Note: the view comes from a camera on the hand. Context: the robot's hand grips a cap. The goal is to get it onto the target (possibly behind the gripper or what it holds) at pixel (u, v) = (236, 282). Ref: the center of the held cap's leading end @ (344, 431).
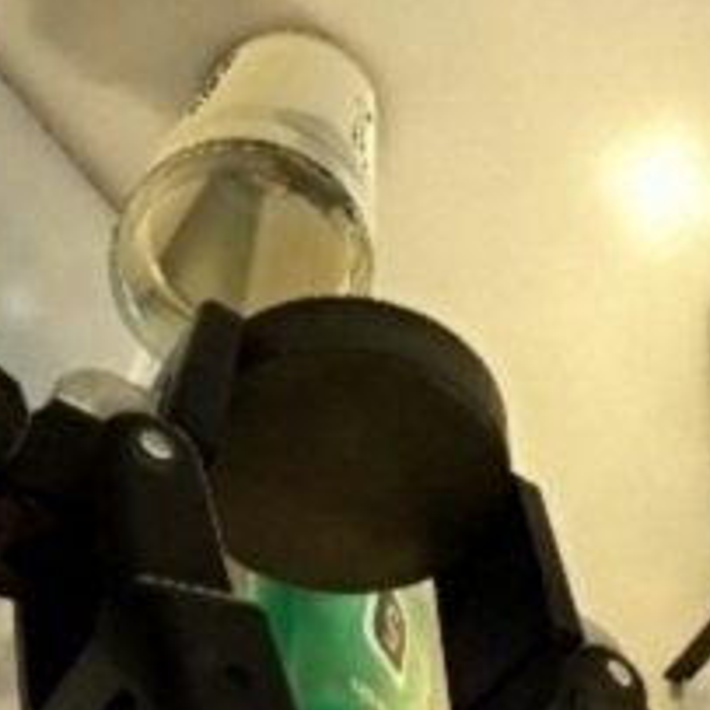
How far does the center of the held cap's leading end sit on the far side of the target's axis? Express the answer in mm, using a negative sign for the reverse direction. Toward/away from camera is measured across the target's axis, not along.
13

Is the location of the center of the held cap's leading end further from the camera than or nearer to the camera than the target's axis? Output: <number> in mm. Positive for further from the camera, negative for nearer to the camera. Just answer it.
13

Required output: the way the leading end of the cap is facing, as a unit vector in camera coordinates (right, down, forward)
[0.01, -0.55, 0.83]

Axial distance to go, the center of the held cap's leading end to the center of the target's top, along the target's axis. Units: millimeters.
19 mm

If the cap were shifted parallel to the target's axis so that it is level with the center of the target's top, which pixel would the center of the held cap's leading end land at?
(348, 368)

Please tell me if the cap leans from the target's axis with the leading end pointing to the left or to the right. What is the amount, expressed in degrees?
right, 1°

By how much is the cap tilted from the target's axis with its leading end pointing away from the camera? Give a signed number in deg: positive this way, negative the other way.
-5

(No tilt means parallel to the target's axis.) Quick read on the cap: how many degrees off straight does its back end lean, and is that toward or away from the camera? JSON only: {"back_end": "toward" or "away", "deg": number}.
{"back_end": "away", "deg": 5}

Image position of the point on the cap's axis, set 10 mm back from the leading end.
(340, 474)
